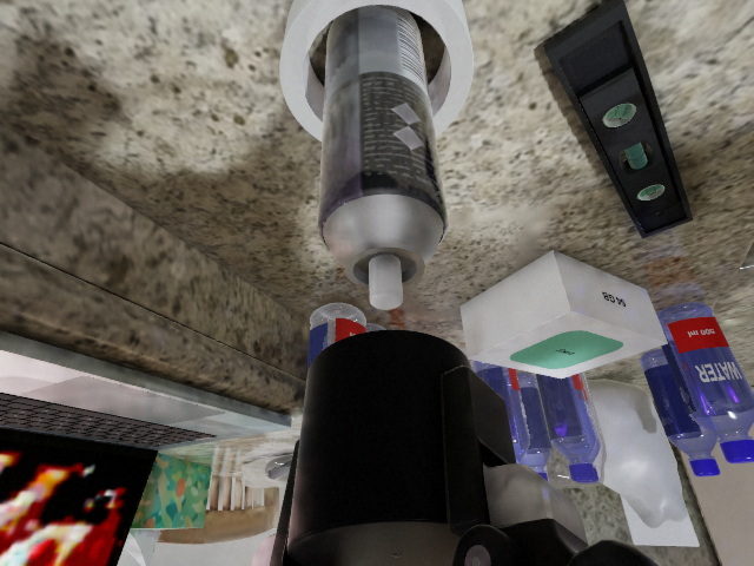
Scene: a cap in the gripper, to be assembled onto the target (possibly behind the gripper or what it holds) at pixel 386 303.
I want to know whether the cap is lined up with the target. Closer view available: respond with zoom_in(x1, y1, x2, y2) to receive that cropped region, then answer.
zoom_in(170, 160, 520, 510)
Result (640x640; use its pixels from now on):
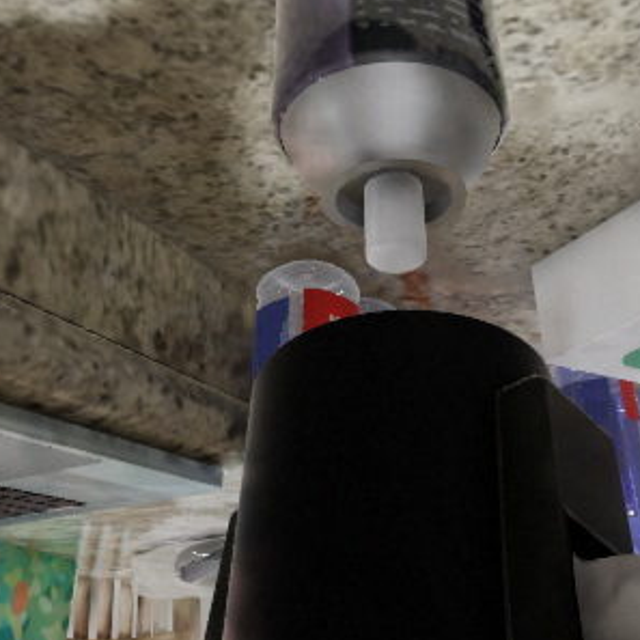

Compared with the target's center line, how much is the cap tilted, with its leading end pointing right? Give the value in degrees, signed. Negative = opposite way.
0

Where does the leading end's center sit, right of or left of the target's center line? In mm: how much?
0 mm

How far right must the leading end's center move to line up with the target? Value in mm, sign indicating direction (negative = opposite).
0

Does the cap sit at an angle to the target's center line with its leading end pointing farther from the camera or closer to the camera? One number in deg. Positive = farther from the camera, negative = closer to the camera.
15

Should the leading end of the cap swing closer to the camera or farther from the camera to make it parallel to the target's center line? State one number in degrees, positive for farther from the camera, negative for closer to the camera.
-15

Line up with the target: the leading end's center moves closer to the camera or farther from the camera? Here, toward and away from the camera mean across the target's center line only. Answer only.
farther
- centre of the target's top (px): [396, 261]
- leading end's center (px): [402, 402]
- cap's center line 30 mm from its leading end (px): [409, 582]
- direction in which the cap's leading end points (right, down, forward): [-0.01, -0.70, 0.71]
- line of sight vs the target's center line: 62°
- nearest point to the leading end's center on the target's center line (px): [404, 408]
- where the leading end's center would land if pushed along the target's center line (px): [395, 253]
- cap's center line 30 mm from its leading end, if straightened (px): [411, 595]
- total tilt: 15°
